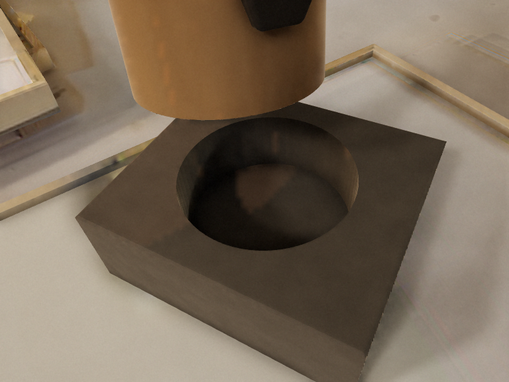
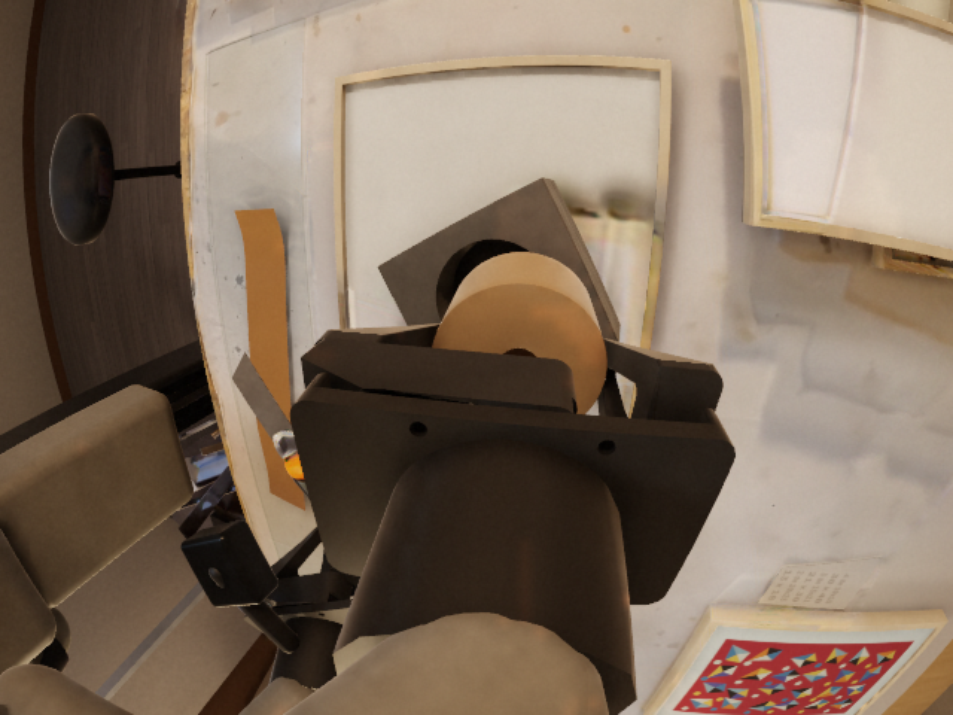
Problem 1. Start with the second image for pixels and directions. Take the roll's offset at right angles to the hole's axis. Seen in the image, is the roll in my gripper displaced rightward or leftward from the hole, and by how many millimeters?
Rightward, 22.3 mm

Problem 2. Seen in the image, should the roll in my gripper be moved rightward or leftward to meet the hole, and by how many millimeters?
Leftward, 22.3 mm

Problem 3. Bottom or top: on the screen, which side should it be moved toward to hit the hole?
top

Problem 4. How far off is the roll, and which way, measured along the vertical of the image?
0.8 mm toward the bottom

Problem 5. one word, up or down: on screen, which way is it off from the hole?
down

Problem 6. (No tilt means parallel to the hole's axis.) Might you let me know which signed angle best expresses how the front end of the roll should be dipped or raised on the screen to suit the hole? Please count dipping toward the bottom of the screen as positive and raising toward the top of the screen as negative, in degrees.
+6°

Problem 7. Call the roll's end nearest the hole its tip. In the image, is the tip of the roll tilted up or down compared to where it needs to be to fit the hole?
up

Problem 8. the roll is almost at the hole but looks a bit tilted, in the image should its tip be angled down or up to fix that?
its tip should be angled down.

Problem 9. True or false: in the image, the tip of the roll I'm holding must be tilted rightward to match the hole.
True

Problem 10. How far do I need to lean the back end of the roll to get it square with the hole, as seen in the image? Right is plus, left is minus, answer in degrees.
-11°

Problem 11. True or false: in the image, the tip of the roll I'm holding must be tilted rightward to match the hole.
True
